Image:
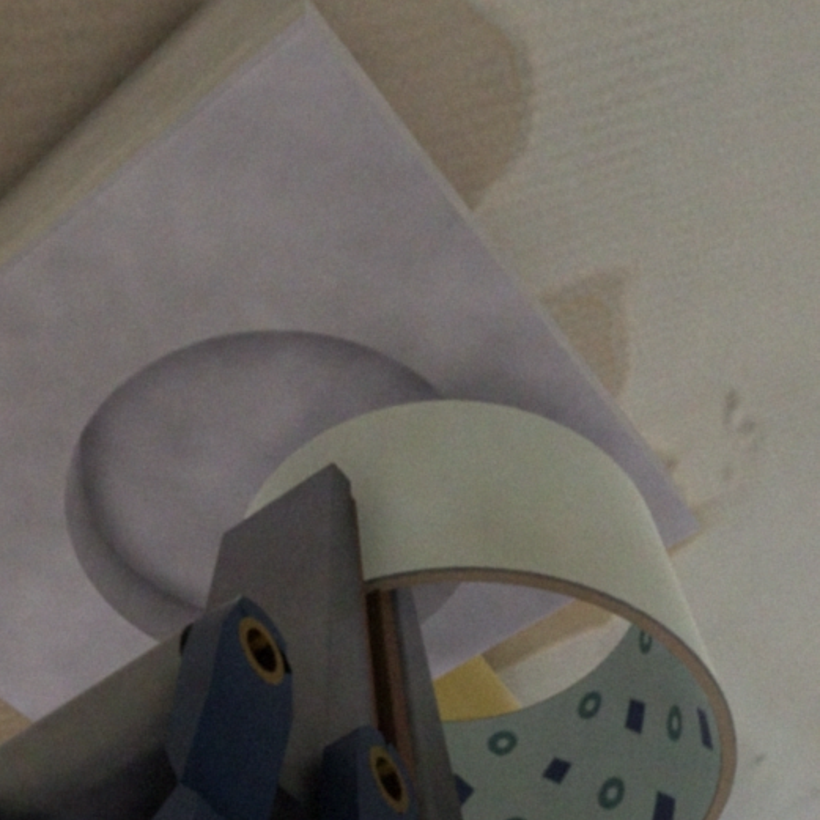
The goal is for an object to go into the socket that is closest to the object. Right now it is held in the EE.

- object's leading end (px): (443, 579)
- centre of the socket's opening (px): (276, 517)
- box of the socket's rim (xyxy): [64, 331, 487, 669]
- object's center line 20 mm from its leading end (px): (450, 657)
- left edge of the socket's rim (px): (67, 532)
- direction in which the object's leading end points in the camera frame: [0.06, -0.44, 0.89]
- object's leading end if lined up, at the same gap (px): (275, 568)
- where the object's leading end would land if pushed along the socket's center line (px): (433, 527)
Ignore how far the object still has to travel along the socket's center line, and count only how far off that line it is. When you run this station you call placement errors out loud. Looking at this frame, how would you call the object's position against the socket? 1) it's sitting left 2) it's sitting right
2
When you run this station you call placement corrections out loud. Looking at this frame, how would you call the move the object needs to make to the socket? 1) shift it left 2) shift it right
1
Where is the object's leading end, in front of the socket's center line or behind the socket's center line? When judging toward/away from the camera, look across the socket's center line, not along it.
behind
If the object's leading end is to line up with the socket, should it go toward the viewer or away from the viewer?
toward
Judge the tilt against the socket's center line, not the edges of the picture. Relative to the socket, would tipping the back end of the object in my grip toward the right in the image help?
Yes
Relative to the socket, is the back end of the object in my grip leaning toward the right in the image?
No
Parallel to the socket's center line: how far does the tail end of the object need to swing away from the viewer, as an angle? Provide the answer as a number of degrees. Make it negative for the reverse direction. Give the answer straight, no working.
1
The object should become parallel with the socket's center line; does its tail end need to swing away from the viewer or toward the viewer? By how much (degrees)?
1° away
